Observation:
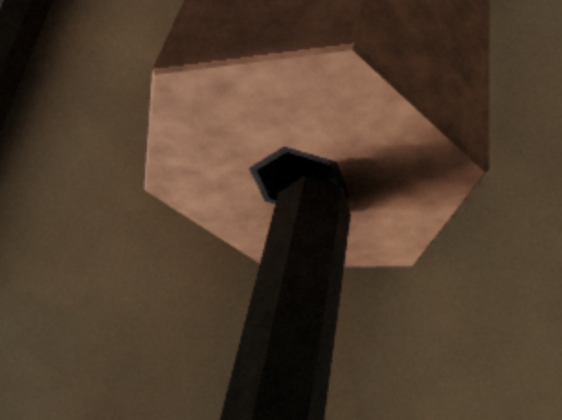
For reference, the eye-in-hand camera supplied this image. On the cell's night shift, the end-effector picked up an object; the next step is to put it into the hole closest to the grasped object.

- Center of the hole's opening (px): [299, 182]
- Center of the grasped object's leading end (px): [314, 204]
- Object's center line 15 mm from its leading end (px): [298, 289]
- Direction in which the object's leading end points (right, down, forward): [0.17, -0.68, 0.72]
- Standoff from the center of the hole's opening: 1.9 mm
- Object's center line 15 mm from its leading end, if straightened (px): [294, 301]
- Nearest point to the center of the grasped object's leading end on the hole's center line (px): [296, 194]
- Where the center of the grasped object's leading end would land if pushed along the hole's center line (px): [316, 192]
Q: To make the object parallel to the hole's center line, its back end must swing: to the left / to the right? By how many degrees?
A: 0°
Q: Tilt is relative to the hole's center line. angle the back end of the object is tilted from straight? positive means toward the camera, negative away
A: +10°
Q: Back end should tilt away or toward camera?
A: away
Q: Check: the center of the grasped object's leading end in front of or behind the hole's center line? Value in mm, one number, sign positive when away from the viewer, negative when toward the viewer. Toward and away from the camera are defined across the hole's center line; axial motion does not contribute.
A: 1.4
